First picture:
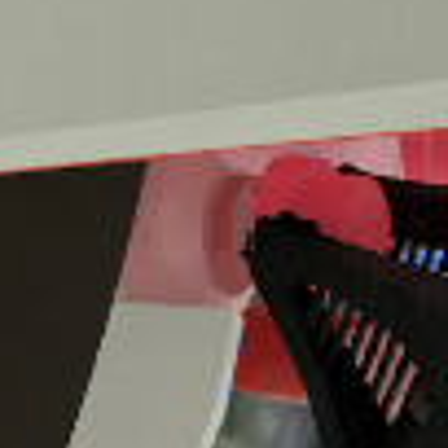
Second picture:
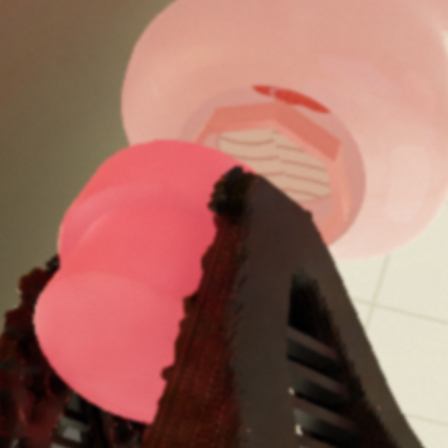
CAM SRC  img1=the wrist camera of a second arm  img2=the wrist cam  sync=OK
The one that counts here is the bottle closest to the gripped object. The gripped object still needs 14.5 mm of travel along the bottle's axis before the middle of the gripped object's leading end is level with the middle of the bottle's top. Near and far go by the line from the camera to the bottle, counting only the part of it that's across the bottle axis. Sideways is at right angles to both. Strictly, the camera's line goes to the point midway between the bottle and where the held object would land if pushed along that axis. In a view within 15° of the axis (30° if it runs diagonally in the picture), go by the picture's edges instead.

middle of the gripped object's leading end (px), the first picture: (287, 226)
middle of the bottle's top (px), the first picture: (259, 231)
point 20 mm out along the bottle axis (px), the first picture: (316, 233)
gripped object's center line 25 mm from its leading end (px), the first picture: (361, 236)
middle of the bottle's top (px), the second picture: (255, 200)
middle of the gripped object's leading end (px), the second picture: (189, 241)
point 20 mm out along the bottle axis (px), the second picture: (226, 264)
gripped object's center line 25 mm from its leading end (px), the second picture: (129, 346)
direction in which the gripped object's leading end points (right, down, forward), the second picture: [0.32, -0.40, 0.86]
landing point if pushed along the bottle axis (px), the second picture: (214, 197)
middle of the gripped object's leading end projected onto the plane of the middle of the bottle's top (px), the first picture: (245, 225)
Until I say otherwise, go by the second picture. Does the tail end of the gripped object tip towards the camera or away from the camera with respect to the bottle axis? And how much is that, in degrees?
away, 5 deg
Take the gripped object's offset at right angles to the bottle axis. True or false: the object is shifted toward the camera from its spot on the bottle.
False
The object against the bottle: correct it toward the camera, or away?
toward the camera
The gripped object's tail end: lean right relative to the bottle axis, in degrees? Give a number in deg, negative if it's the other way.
-1
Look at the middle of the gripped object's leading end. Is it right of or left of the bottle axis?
left
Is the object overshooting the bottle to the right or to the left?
left
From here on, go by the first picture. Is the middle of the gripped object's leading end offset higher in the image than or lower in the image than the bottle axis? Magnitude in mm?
higher, 1.3 mm
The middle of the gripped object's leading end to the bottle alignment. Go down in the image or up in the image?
down
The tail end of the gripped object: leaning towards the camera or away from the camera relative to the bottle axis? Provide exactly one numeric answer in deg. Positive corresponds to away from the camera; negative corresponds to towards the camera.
-4
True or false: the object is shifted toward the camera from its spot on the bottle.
True
